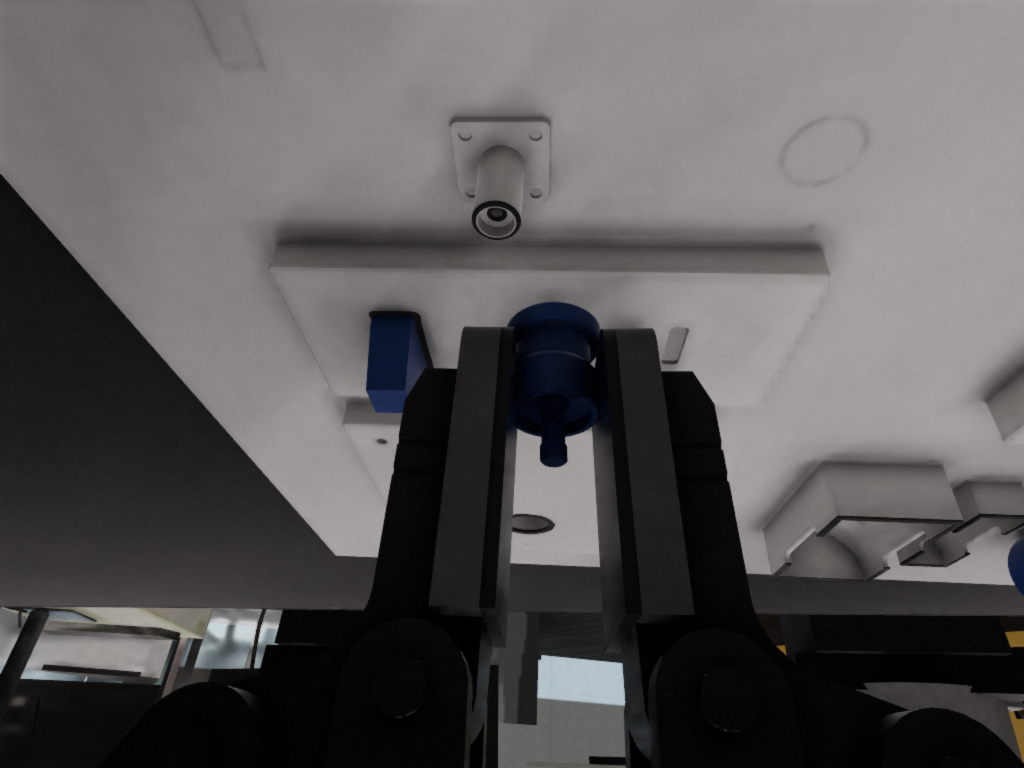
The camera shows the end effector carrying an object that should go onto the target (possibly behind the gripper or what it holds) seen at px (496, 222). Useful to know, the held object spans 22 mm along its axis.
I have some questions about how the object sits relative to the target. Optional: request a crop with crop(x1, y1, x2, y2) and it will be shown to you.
crop(400, 150, 770, 520)
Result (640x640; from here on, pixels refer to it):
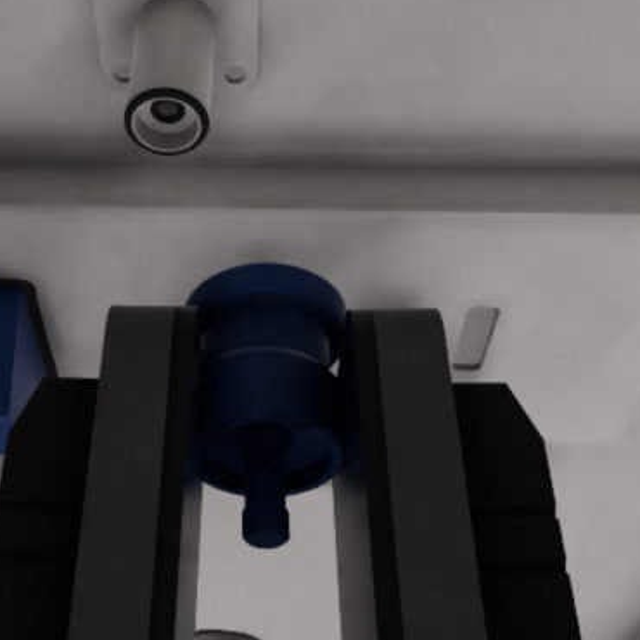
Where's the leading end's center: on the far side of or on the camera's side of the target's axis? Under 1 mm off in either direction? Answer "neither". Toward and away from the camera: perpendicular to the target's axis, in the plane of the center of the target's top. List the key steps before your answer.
Leading end at (264, 313), target at (166, 125)
Gap along the axis ≈ 21.4 mm
Pushed straight on, it lands at (268, 145)
Its miss has a component of 13.7 px away from the camera
Scale that way ≈ 7.8 px/mm
Offset = 13.7 / 7.8 = 1.8 mm
So: far side
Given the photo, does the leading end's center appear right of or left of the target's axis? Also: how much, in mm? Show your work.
Leading end at (264, 313), target at (166, 125)
Gap along the axis ≈ 21.4 mm
Pushed straight on, it lands at (268, 145)
Its miss has a component of 103.0 px right
Scale that way ≈ 10.14 px/mm
Offset = 103.0 / 10.14 = 10.2 mm
So: right, 10.2 mm
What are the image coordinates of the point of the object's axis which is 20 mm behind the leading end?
(264, 515)
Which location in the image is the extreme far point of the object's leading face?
(258, 362)
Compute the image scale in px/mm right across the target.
10.2
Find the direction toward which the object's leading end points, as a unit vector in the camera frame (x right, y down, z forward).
[0.04, -0.83, 0.56]
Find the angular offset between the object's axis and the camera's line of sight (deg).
51°
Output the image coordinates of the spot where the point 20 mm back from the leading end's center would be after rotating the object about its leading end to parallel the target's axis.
(260, 516)
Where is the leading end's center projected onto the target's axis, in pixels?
(149, 294)
